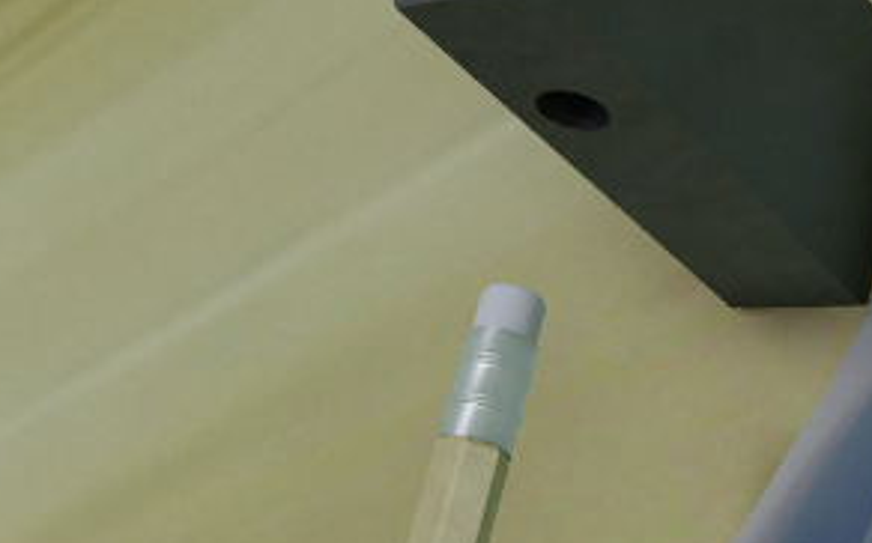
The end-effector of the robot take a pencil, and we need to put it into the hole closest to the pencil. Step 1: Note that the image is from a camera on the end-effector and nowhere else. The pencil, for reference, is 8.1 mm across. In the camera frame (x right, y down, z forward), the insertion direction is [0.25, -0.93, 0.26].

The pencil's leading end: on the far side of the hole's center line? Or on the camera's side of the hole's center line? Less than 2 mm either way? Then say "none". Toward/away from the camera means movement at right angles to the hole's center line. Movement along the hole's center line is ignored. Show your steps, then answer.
Leading end at (515,295), hole at (572,110)
Gap along the axis ≈ 25.0 mm
Pushed straight in, it lands at (572,88)
Its miss has a component of 21.0 px towards the camera
Scale that way ≈ 4.15 px/mm
Offset = 21.0 / 4.15 = 5.1 mm
Final answer: camera's side
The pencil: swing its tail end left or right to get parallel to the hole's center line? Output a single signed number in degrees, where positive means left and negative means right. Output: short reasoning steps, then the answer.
Leading end at (515,295)
20 mm back along its center line: (468,468)
If it were straight, that would be at (467,472)
The difference has a component of 0.5 px right
At about 9.74 px/mm, that's 0.5 / 9.74 = 0.1 mm
Its tail end leans asin(0.1 / 20) = 0° that way
Final answer: 0
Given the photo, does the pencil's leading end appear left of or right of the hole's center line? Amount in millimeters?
0.7 mm left
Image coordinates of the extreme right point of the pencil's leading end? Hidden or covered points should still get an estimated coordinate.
(547,304)
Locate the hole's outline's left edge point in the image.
(535,100)
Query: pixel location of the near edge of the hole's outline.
(577,93)
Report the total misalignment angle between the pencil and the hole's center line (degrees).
4
